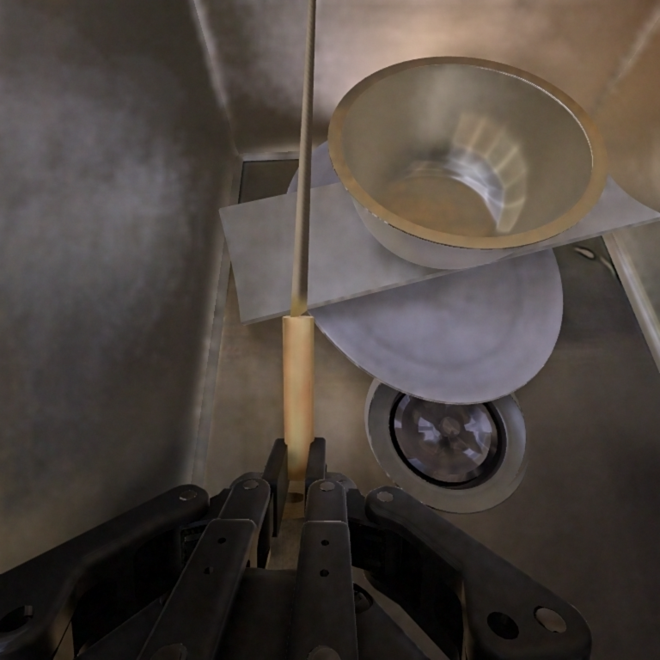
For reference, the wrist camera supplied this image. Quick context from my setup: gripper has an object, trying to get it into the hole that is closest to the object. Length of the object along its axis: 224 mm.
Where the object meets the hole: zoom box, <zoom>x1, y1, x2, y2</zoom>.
<zoom>210, 370, 380, 540</zoom>
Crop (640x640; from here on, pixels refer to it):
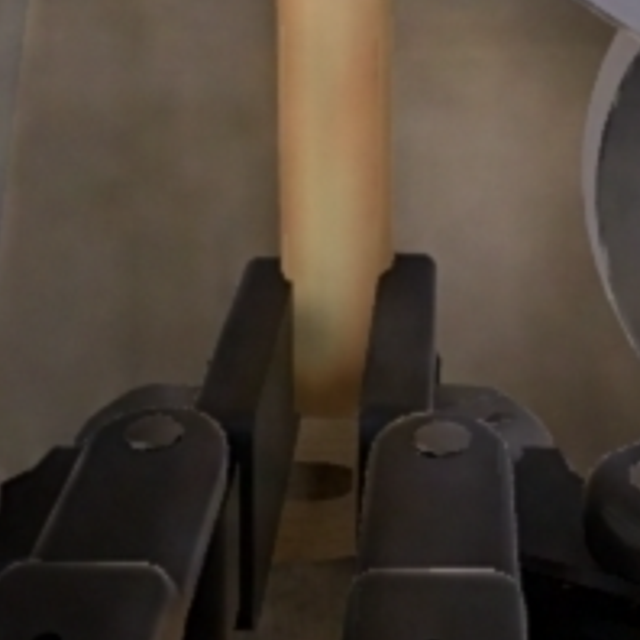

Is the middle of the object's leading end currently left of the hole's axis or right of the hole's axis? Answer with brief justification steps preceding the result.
Leading end at [338, 393], hole at [293, 480]
Gap along the axis ≈ 10.8 mm
Pushed straight in, it lands at [337, 488]
Its miss has a component of 43.9 px right
Scale that way ≈ 8.47 px/mm
Offset = 43.9 / 8.47 = 5.2 mm
=> right

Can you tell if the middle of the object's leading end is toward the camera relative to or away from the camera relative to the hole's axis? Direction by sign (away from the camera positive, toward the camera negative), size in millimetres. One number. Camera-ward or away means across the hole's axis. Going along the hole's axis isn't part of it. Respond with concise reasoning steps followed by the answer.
Leading end at [338, 393], hole at [293, 480]
Gap along the axis ≈ 10.8 mm
Pushed straight in, it lands at [337, 488]
Its miss has a component of 9.7 px toward the camera
Scale that way ≈ 3.31 px/mm
Offset = 9.7 / 3.31 = 2.9 mm
=> -2.9

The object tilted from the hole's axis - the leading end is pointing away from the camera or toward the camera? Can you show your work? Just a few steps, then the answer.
If it were straight, the object would be seen about 73° from end-on
It's seen about 59° from end-on
Its tail end leans 73 - 59 = 14° toward the camera, so its leading end points away from the camera
=> away
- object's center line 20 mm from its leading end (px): [340, 233]
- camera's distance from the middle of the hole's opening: 17.6 cm
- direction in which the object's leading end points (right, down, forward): [-0.03, 0.99, 0.15]
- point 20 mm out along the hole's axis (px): [295, 308]
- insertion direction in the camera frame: [0.00, 1.00, -0.09]
